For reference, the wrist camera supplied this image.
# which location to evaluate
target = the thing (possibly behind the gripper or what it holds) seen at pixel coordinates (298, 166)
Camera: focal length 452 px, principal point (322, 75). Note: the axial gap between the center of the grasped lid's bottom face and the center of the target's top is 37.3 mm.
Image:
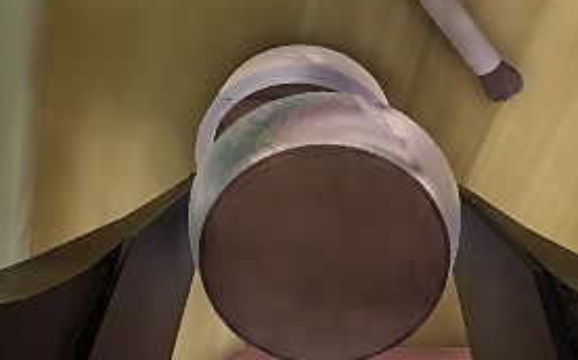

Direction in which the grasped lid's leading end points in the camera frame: [0.00, -0.23, 0.97]
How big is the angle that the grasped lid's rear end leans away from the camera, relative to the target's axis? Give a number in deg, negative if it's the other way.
-7.1
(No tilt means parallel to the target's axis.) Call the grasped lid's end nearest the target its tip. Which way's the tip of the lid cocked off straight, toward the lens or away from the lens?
Away
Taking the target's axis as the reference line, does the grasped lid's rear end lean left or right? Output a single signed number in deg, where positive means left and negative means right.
-0.1
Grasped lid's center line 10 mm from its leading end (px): (324, 243)
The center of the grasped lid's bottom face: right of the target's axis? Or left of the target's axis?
Right
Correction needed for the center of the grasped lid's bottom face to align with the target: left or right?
Left
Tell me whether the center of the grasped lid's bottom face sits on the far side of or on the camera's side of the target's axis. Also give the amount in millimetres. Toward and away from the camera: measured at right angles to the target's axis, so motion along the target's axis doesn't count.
5.9 mm to the camera's side
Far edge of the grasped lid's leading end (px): (315, 336)
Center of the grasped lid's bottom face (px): (324, 222)
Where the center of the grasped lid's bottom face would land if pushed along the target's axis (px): (325, 153)
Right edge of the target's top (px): (394, 172)
